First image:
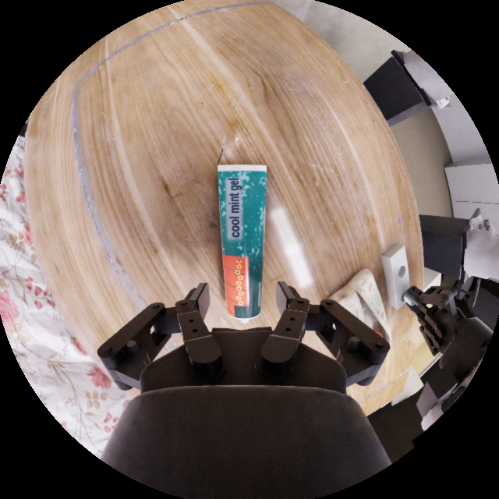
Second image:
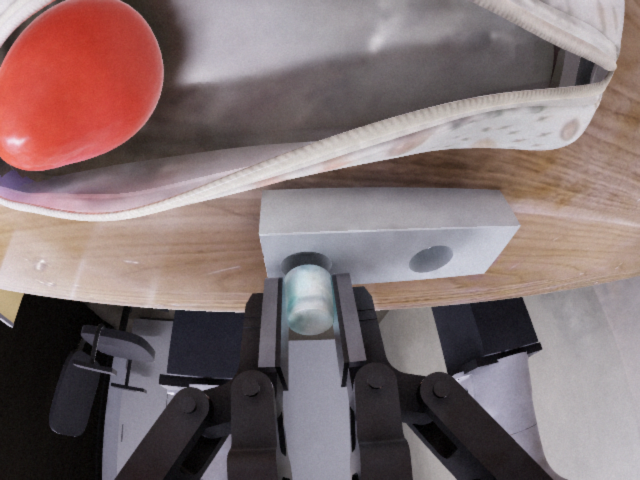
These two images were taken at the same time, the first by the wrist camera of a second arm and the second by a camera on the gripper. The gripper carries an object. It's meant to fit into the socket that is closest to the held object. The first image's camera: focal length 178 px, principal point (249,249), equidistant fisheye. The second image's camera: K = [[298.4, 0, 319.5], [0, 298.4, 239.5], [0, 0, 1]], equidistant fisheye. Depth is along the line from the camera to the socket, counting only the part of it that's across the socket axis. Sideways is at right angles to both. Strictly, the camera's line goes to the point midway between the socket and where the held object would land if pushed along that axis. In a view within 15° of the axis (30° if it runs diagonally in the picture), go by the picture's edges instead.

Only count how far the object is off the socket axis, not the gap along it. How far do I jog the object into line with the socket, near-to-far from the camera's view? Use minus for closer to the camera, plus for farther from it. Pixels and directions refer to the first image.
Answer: -2 mm

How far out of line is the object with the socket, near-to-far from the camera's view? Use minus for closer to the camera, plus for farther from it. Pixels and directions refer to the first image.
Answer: +2 mm

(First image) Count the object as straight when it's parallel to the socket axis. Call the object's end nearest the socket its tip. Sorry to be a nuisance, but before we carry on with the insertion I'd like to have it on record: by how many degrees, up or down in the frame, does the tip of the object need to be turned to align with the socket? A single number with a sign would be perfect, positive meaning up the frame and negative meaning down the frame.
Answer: -11°

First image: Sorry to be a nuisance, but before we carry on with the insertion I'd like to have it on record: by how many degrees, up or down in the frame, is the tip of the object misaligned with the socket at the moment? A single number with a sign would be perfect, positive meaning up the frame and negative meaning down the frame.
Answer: +11°

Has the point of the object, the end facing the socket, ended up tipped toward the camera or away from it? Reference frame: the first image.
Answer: Away from it

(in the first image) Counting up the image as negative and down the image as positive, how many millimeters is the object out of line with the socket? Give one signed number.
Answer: -4 mm

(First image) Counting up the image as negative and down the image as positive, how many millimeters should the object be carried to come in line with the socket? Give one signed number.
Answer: +4 mm

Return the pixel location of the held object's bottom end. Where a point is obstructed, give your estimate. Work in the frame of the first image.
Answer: (407,295)

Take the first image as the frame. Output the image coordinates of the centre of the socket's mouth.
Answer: (404,296)

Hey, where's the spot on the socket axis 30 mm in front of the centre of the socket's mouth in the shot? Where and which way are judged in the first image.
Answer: (416,303)

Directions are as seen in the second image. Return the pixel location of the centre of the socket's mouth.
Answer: (306,266)

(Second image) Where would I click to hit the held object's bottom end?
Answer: (307,281)

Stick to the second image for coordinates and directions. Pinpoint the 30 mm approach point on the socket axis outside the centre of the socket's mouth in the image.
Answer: (310,341)

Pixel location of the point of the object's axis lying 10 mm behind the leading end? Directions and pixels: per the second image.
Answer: (309,301)

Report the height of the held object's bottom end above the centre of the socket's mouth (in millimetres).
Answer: 4 mm

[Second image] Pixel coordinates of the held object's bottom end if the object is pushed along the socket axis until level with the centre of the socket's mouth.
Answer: (307,272)

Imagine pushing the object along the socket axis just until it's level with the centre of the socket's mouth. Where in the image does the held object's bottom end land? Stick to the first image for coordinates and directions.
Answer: (406,294)

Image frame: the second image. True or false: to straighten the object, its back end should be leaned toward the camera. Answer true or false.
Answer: false

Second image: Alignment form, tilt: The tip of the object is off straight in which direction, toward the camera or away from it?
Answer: The tip is off straight by 14° away from the camera.

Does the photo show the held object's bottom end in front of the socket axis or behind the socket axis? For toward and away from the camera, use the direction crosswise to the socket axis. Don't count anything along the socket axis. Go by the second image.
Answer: behind

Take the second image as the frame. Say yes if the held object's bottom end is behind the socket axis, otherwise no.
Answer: yes
